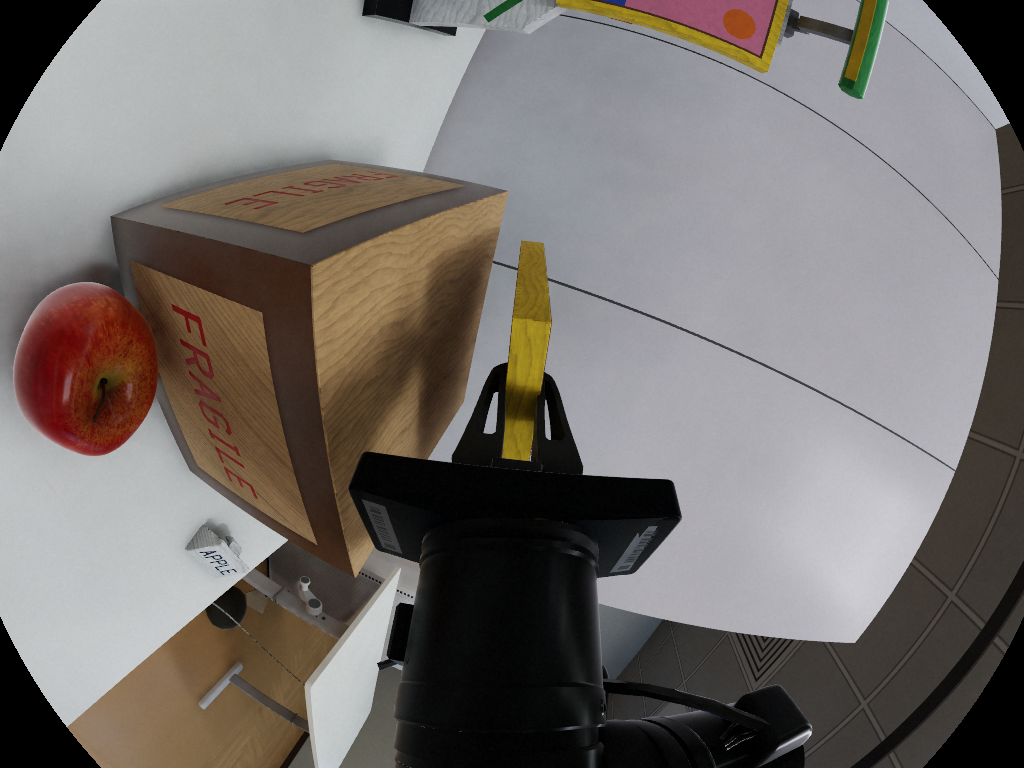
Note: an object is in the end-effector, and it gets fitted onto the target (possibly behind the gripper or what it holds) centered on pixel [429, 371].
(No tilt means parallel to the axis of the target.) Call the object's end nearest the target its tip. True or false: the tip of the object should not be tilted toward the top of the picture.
False

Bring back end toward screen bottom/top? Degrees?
Toward screen bottom, 14°

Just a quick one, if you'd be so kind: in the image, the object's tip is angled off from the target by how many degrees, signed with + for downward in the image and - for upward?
+14°

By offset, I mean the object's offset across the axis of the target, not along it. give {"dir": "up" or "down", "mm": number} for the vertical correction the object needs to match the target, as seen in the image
{"dir": "down", "mm": 3}

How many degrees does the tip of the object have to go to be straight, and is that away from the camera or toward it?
5°, away from the camera

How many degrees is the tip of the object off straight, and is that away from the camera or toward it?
5°, toward the camera

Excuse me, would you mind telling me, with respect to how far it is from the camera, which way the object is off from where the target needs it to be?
Too far from the camera
